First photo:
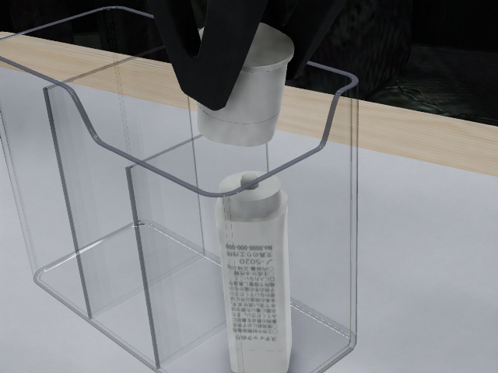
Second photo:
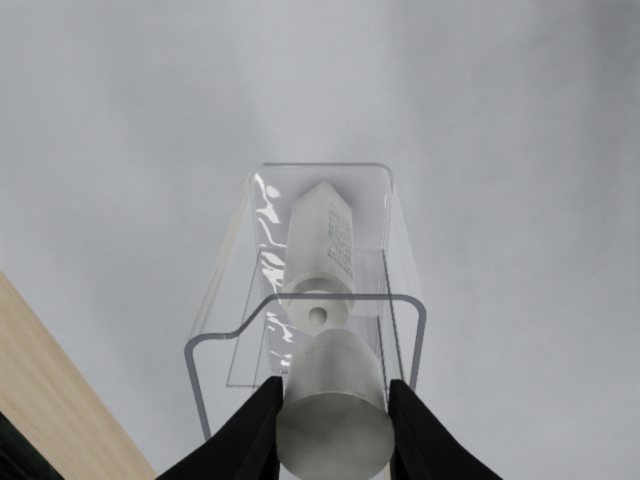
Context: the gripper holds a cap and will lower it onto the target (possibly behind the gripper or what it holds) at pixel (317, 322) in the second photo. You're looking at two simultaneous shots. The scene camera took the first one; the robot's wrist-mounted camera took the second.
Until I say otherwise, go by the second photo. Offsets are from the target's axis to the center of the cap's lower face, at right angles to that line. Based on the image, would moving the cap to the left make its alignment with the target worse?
No

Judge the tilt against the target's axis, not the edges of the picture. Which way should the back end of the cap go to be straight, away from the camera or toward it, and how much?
Away from the camera, 12 degrees.

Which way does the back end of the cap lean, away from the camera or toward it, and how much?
Toward the camera, 12 degrees.

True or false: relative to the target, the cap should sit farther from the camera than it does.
True
